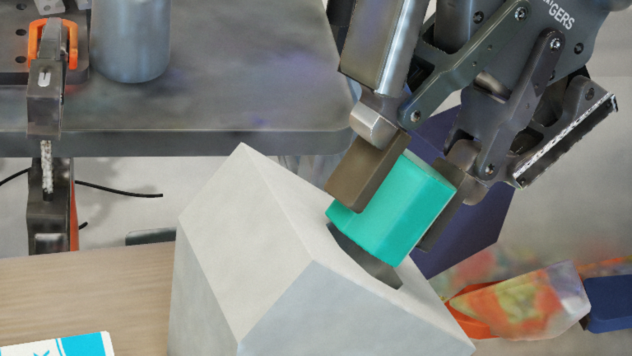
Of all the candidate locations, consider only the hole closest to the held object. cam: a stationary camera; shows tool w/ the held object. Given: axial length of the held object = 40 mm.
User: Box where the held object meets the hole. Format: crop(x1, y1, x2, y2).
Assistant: crop(280, 130, 480, 330)
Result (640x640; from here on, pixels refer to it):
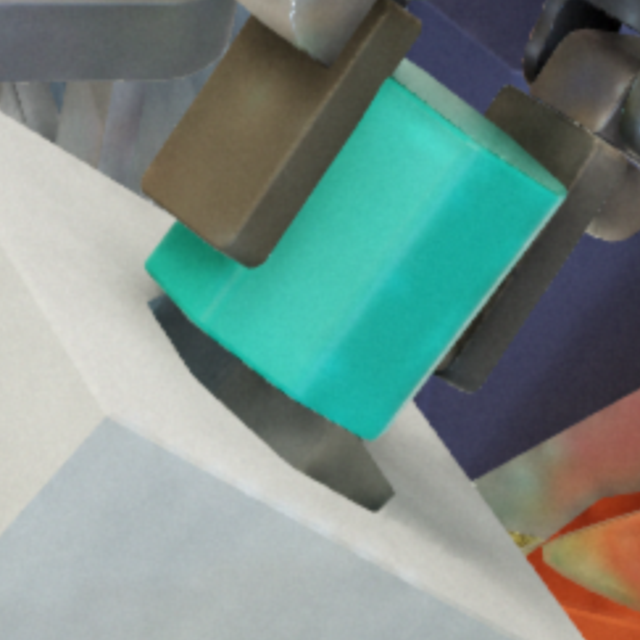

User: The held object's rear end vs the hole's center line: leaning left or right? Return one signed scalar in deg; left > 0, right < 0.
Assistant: +4.9

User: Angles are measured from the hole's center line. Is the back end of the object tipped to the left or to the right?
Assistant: left

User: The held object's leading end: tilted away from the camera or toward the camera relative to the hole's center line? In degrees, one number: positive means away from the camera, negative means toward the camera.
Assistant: -4.2

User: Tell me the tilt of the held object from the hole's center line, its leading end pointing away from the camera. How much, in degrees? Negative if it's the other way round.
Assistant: -4.2

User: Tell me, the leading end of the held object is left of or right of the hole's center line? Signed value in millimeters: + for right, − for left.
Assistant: -5.0

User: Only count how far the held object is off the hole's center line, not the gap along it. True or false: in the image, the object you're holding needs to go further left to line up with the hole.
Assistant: False

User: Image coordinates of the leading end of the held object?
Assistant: [264, 350]

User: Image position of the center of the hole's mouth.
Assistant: [272, 399]

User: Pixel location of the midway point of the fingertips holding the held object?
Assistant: [304, 302]

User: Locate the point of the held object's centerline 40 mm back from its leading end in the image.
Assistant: [449, 102]

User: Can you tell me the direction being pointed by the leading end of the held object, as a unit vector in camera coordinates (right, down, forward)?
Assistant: [-0.59, 0.80, 0.13]

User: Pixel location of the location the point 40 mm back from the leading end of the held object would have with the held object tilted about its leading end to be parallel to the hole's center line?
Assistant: [468, 121]

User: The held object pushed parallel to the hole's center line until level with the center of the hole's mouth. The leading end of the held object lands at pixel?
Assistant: [245, 372]
